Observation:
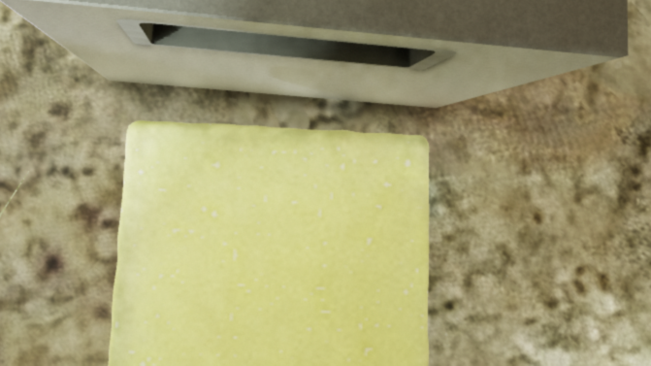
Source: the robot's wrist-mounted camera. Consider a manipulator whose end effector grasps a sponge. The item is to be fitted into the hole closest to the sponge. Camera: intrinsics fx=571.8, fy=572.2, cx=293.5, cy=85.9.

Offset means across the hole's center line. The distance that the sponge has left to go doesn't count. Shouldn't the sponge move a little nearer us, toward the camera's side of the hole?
No
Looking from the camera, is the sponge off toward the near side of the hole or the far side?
Near side
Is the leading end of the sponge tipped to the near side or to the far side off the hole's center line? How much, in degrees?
1° to the far side
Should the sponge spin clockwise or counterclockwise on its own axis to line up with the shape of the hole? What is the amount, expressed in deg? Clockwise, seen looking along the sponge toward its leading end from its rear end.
5° clockwise
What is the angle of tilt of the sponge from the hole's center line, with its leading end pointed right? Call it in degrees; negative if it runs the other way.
-2
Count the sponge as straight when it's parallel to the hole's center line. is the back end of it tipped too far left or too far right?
right
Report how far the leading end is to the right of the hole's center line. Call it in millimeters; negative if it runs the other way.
-0.7
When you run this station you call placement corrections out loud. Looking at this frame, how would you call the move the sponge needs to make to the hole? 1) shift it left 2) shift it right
2
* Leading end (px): [278, 128]
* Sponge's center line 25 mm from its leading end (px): [274, 234]
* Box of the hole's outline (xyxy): [137, 22, 439, 67]
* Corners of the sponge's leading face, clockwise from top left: [126, 118], [429, 130], [407, 137], [148, 126]
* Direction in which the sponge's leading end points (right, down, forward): [0.04, -0.99, 0.15]
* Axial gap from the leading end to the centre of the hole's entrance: 20.7 mm
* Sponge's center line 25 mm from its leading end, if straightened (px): [271, 233]
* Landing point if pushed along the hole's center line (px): [284, 45]
